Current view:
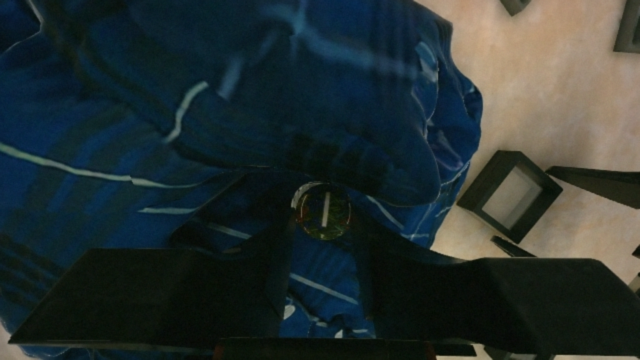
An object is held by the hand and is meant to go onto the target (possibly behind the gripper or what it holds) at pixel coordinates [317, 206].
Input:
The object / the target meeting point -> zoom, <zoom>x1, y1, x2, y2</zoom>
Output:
<zoom>270, 170, 370, 270</zoom>
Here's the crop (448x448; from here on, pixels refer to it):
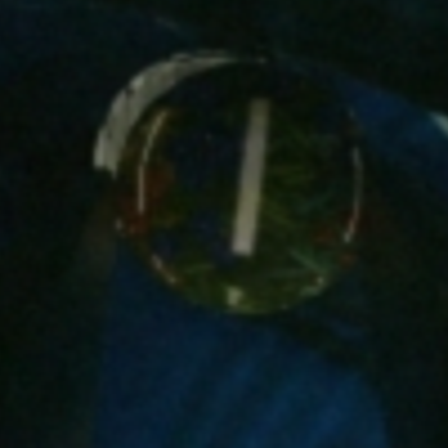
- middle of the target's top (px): (211, 164)
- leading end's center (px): (246, 187)
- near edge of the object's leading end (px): (207, 66)
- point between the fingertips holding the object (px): (246, 155)
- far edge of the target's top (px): (245, 266)
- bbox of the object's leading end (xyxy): [117, 61, 377, 307]
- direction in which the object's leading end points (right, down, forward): [0.02, -0.20, 0.98]
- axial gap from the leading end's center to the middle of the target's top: 12.7 mm
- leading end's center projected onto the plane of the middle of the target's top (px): (237, 162)
